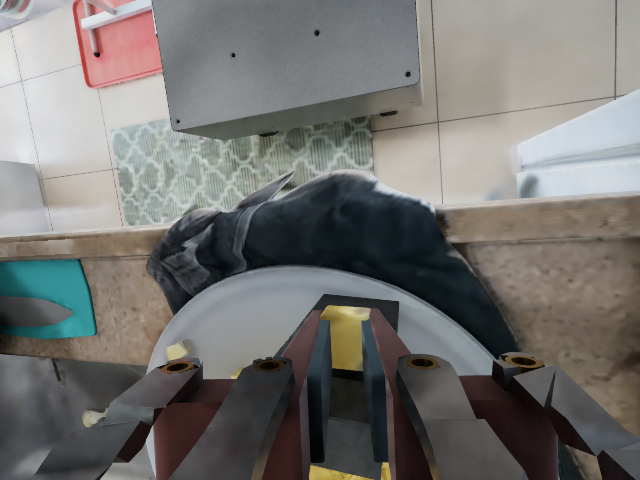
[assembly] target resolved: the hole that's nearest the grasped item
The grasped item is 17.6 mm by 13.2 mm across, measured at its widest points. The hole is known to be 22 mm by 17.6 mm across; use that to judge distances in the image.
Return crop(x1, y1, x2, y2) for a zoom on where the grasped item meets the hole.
crop(250, 270, 450, 470)
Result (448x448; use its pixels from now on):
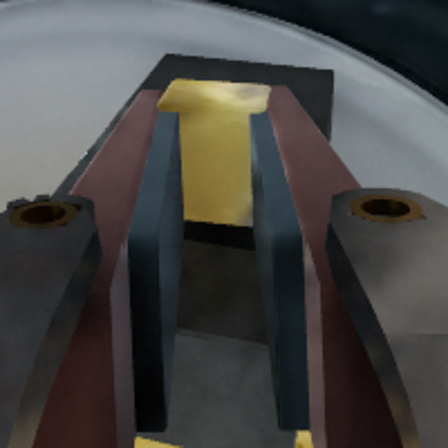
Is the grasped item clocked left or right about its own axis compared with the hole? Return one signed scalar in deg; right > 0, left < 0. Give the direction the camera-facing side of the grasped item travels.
2
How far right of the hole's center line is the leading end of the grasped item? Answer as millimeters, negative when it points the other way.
-0.1
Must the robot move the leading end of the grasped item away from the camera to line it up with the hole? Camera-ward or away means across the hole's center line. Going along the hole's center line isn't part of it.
yes
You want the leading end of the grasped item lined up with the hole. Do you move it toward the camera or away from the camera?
away
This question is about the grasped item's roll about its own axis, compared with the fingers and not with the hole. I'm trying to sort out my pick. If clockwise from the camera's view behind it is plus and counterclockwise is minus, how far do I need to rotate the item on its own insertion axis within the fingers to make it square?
-10°
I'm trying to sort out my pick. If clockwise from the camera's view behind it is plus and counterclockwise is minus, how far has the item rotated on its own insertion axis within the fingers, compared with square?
10°
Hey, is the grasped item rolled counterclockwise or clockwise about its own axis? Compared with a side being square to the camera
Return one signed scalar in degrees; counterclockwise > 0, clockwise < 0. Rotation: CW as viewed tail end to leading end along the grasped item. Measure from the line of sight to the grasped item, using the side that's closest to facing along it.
-9
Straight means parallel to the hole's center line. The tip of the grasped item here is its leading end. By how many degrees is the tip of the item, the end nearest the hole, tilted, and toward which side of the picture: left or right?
2° to the right
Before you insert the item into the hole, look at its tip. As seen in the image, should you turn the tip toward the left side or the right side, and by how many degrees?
The left side, 2 degrees
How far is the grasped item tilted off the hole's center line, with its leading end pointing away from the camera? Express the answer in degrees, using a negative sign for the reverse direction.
-1
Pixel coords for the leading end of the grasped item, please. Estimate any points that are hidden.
(215, 205)
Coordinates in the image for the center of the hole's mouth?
(216, 217)
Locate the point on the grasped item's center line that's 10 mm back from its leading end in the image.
(215, 148)
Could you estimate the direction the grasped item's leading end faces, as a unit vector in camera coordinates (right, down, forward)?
[0.02, 0.99, 0.14]
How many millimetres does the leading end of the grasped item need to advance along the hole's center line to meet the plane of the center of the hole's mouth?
8.5 mm
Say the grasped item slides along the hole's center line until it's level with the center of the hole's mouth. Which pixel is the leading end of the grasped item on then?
(214, 251)
